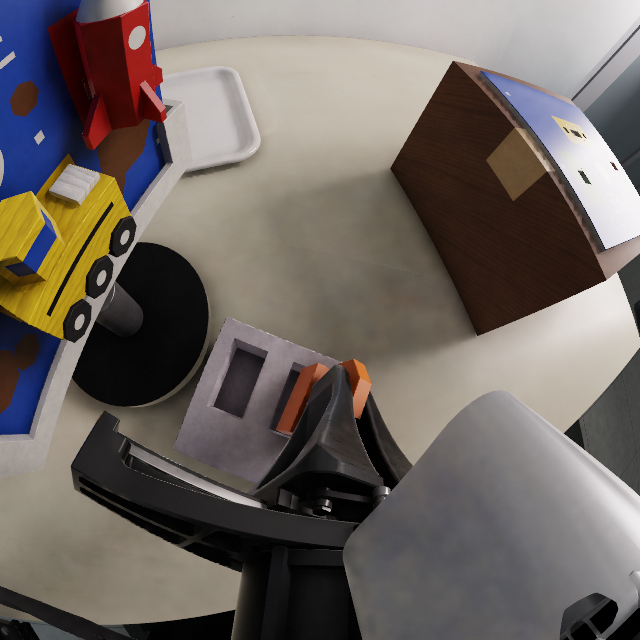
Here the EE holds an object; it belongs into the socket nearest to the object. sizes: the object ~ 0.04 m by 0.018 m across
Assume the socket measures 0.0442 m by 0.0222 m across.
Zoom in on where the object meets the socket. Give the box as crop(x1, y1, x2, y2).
crop(220, 330, 390, 500)
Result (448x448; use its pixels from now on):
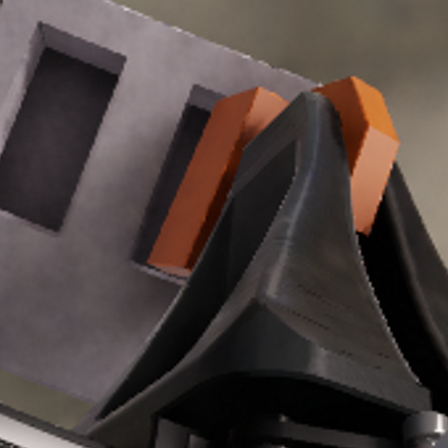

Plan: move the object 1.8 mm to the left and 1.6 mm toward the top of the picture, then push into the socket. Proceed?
No. Tilt the object's rear end 16° to the left, pivoting on its leading end. Roll it 5° anticlockwise, as seen from its rear end. Then make that move, and guide it straight in.
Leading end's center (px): (216, 197)
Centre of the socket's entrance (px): (205, 190)
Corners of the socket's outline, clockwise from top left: (193, 83), (283, 117), (219, 298), (125, 264)
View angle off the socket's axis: 8°
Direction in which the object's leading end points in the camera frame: [-0.46, 0.28, 0.85]
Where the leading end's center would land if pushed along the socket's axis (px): (213, 197)
